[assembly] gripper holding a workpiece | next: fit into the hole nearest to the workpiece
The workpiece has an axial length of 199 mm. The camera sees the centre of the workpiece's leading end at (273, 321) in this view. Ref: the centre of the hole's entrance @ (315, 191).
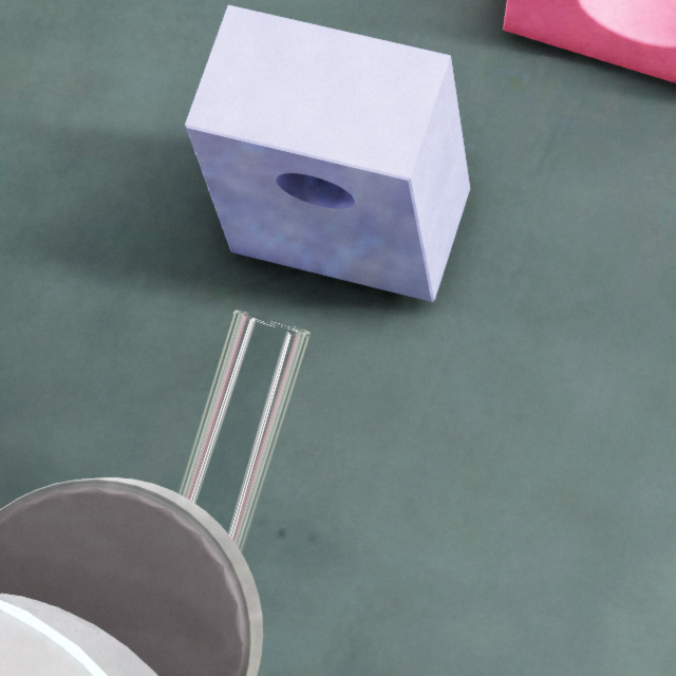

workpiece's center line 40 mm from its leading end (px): (226, 470)
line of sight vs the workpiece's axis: 85°
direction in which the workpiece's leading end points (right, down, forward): [0.29, -0.95, 0.10]
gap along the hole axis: 36.4 mm
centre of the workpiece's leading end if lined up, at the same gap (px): (272, 317)
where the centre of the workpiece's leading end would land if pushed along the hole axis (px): (315, 195)
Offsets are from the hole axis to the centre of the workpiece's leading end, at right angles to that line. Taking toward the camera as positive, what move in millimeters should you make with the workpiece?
2.6 mm
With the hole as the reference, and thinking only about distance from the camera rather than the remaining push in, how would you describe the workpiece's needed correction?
Closer to the camera
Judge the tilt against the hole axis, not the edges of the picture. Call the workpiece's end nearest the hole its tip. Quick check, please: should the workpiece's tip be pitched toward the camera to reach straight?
No
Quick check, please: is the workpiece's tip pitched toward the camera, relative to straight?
Yes
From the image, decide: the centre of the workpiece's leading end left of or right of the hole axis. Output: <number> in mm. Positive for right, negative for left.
0.4
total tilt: 13°
